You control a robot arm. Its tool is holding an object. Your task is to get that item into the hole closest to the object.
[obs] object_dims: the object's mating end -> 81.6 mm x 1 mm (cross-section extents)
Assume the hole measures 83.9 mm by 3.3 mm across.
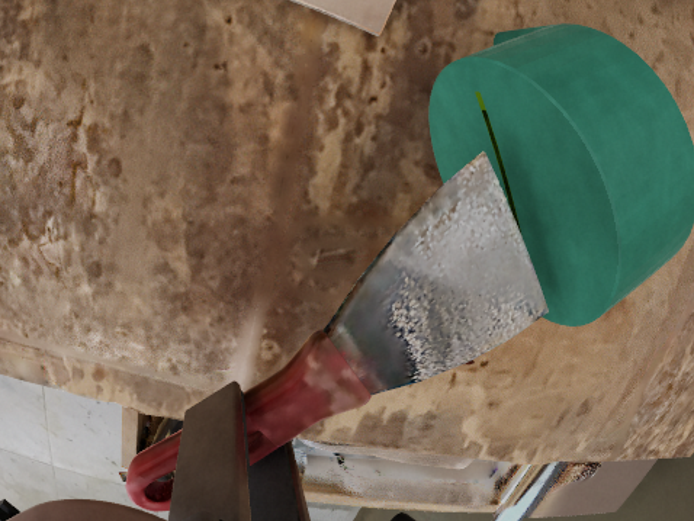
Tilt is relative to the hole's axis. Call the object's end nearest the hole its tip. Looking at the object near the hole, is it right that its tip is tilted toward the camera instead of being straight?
Yes
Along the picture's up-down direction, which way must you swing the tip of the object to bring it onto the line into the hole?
Downward
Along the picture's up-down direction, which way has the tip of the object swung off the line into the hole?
Upward
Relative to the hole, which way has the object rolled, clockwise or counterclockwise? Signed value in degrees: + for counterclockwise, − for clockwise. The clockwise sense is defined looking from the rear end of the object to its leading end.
1
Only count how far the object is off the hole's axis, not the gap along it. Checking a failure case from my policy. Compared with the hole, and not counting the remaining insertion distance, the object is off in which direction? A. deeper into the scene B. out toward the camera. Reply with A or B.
B
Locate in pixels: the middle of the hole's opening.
[510, 198]
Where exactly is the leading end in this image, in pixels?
[522, 238]
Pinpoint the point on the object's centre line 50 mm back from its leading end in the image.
[426, 310]
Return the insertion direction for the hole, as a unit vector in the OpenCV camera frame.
[0.88, -0.47, -0.01]
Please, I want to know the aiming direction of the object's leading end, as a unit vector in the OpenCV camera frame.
[0.81, -0.57, -0.11]
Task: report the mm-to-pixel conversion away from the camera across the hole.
1.1
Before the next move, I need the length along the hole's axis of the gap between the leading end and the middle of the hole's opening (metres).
0.014 m
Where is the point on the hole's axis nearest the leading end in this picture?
[486, 211]
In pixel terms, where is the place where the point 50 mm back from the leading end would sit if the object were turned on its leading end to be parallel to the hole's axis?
[421, 297]
